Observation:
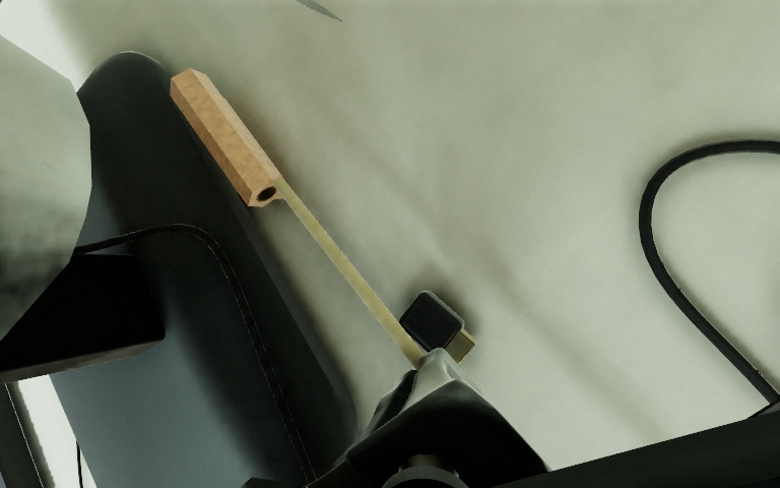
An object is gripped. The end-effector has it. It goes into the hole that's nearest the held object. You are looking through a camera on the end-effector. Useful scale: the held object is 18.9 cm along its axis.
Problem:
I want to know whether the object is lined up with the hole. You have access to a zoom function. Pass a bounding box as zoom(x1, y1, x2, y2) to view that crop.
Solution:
zoom(230, 140, 340, 250)
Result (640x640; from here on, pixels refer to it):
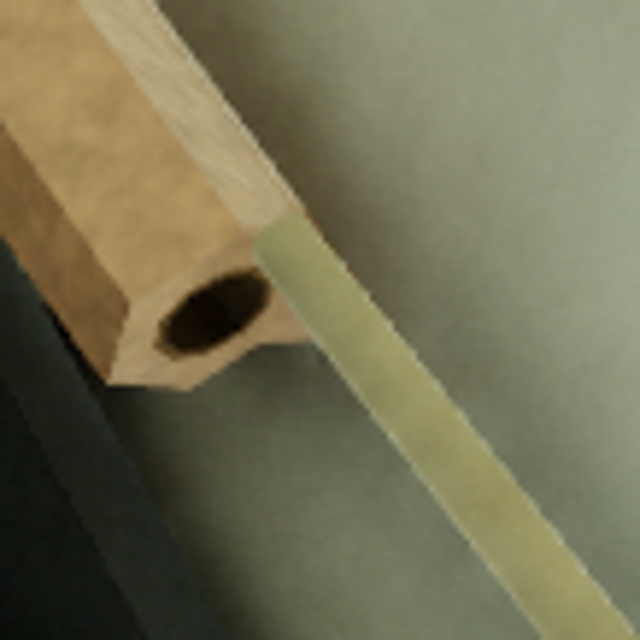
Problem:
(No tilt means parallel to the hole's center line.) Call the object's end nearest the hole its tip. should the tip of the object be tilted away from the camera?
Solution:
no
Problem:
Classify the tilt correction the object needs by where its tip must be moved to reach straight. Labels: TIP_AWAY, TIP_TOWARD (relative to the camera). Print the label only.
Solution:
TIP_TOWARD
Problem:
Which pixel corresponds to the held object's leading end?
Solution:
(279, 238)
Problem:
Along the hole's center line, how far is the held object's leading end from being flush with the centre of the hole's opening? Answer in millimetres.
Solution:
0.7 mm
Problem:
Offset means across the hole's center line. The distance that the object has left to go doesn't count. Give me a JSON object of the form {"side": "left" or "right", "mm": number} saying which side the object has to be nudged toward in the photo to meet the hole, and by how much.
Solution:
{"side": "left", "mm": 6.2}
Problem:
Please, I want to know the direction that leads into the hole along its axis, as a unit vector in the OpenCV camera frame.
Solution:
[-0.60, -0.77, 0.22]
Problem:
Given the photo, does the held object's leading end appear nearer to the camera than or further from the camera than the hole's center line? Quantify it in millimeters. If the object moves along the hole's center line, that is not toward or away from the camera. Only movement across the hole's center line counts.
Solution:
Nearer, 4.9 mm
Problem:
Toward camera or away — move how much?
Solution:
4.9 mm away from the camera.
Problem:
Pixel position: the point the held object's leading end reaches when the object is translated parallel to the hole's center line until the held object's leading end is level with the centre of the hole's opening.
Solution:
(273, 230)
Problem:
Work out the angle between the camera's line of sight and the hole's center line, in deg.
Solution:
63°
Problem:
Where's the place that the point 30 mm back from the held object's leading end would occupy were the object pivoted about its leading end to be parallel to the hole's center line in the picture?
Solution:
(540, 597)
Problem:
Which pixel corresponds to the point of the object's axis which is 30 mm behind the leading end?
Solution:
(541, 574)
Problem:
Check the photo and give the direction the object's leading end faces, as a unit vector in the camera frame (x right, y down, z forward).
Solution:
[-0.62, -0.73, 0.31]
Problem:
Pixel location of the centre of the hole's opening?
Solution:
(215, 313)
